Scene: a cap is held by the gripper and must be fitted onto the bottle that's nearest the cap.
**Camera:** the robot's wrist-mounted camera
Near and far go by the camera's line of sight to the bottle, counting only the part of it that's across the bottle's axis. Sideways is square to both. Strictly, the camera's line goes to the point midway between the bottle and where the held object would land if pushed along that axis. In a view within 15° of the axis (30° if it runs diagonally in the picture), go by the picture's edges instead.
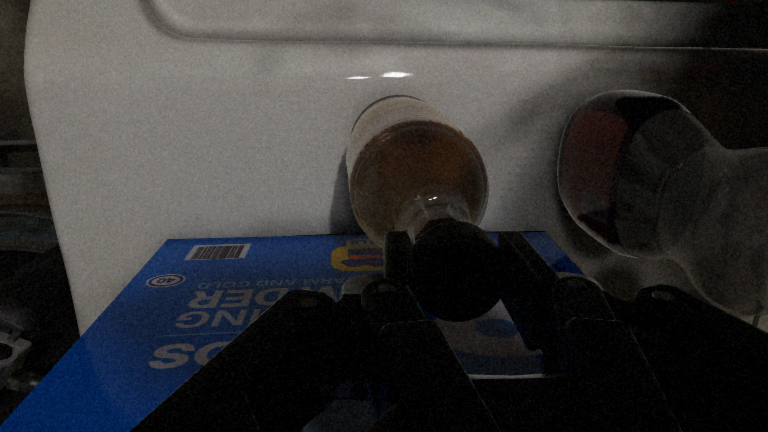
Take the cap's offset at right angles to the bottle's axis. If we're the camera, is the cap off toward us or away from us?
toward us
